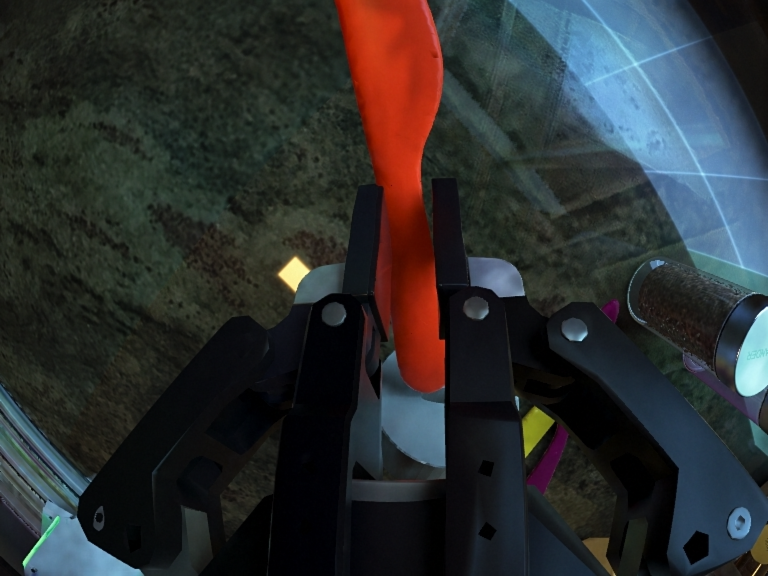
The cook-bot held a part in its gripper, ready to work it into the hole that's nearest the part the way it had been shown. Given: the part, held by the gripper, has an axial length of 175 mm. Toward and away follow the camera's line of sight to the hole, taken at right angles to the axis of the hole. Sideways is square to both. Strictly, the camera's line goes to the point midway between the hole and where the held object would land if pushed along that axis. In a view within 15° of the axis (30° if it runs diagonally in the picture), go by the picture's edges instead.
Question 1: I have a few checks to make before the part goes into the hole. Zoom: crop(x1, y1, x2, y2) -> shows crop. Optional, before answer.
crop(330, 230, 590, 490)
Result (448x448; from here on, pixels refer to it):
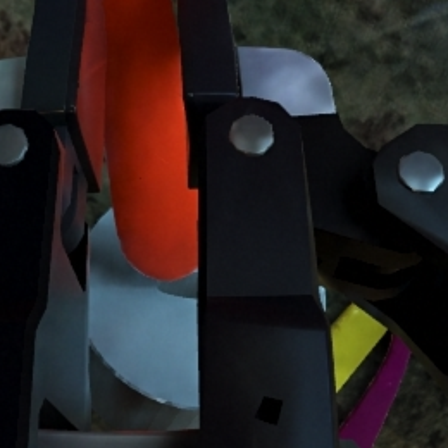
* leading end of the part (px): (169, 278)
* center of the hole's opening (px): (204, 285)
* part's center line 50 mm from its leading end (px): (147, 104)
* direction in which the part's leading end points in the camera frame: [0.15, 0.80, 0.58]
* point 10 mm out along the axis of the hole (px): (213, 266)
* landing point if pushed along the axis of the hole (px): (164, 292)
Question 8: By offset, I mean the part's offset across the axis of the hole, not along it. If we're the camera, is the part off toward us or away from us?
toward us
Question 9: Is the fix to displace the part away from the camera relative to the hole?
Yes
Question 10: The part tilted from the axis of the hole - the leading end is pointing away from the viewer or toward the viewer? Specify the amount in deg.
toward, 5°
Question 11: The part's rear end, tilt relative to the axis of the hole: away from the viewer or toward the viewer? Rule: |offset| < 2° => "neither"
away
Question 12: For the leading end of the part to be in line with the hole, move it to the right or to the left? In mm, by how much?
right, 8.1 mm
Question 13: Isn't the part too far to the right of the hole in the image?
No
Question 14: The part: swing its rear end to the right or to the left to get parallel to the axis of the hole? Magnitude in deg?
right, 17°
